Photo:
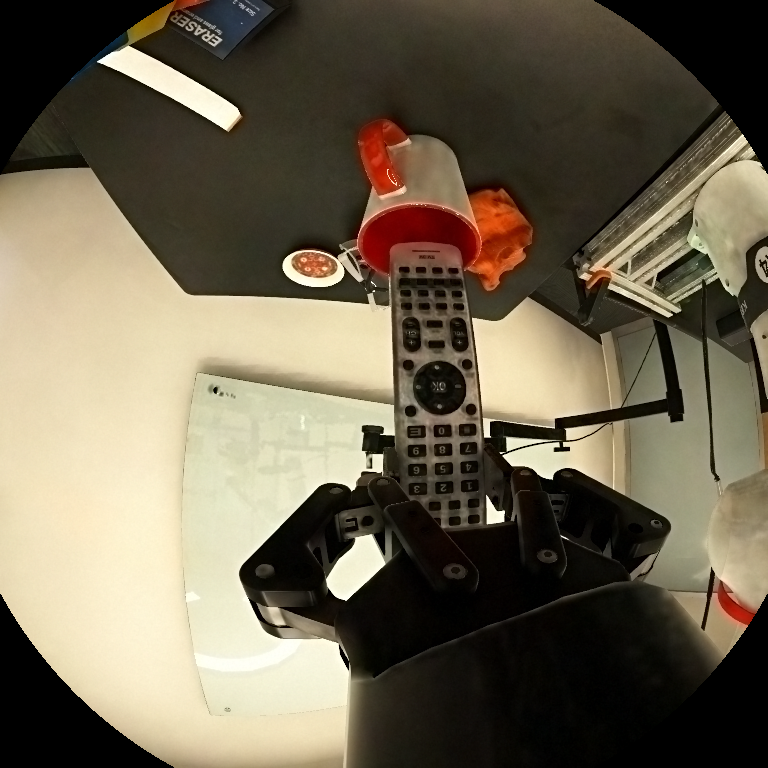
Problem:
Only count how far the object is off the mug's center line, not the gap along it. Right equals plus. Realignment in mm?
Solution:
-2.7 mm
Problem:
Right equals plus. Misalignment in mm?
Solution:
2.7 mm
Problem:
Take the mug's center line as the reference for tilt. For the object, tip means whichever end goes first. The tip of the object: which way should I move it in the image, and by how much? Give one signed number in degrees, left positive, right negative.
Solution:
-4°
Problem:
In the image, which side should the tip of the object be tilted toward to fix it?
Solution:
Right
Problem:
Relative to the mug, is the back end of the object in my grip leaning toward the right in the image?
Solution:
Yes
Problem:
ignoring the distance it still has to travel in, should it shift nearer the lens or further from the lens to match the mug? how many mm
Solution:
further from the lens, 9.1 mm
